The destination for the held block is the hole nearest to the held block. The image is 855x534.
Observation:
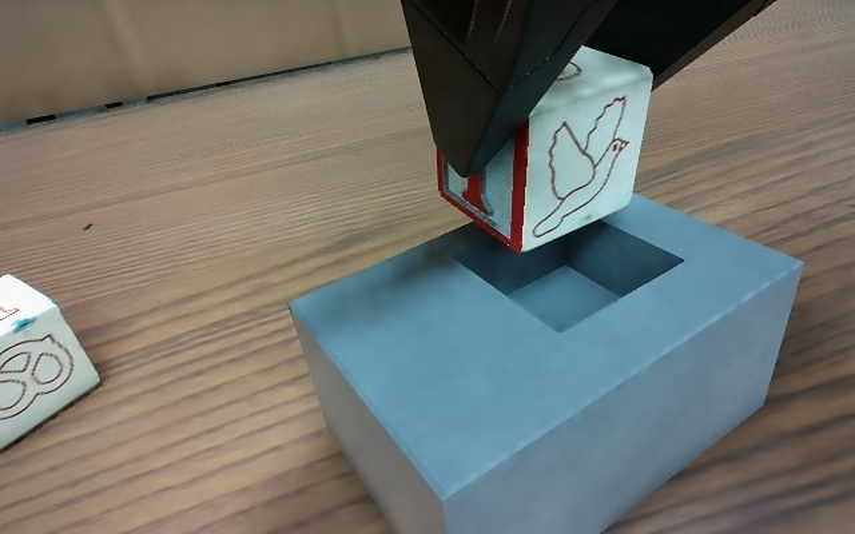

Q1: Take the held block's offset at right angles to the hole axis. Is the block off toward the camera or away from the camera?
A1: away from the camera
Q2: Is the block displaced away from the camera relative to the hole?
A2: Yes
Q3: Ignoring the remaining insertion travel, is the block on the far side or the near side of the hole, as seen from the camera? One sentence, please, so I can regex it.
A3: It is on the far side.
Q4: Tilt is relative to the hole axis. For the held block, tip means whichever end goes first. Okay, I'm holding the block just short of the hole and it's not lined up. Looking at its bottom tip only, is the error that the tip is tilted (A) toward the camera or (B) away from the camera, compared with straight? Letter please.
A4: B
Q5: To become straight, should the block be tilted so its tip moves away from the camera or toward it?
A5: It should be tilted so its tip moves toward the camera.
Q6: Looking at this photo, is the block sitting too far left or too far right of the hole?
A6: It's sitting too far left.
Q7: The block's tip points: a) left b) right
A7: a
